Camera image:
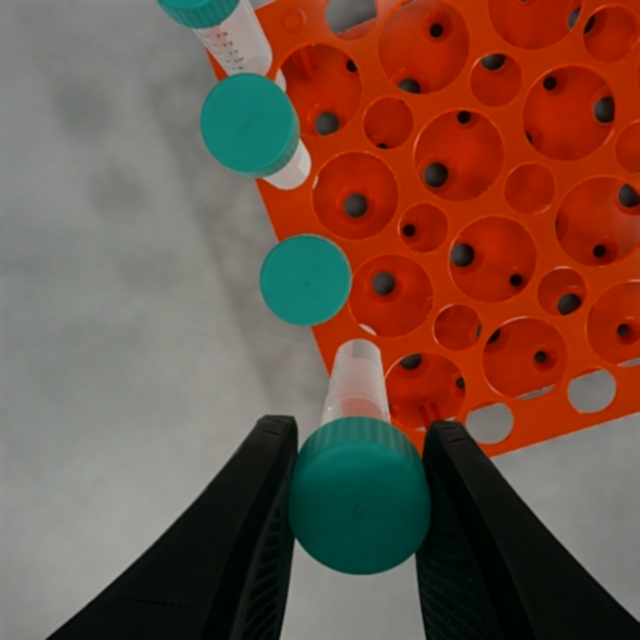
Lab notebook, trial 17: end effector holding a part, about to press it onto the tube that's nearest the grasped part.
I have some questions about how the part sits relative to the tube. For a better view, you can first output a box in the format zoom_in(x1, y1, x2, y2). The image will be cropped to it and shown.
zoom_in(190, 280, 500, 590)
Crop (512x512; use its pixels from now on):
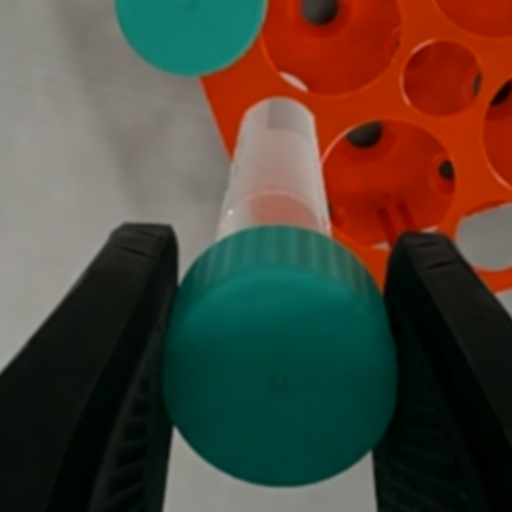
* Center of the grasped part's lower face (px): (278, 326)
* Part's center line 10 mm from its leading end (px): (278, 379)
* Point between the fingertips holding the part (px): (278, 294)
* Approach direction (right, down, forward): [0.08, -0.16, 0.98]
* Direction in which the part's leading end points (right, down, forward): [0.08, -0.16, 0.98]
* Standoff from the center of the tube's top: 38.1 mm
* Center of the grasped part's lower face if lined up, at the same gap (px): (271, 379)
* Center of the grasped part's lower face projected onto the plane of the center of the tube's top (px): (278, 204)
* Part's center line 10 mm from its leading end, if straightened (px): (278, 379)
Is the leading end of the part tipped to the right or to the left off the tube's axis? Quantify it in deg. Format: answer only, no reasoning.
0 degrees
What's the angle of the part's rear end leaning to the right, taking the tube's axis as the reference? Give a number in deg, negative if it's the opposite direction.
0
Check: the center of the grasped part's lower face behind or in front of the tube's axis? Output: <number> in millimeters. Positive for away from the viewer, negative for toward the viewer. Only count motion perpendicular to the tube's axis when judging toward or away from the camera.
-5.7
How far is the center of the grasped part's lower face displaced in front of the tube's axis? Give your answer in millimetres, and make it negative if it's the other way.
+5.7
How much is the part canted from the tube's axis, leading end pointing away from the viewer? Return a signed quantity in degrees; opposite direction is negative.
0
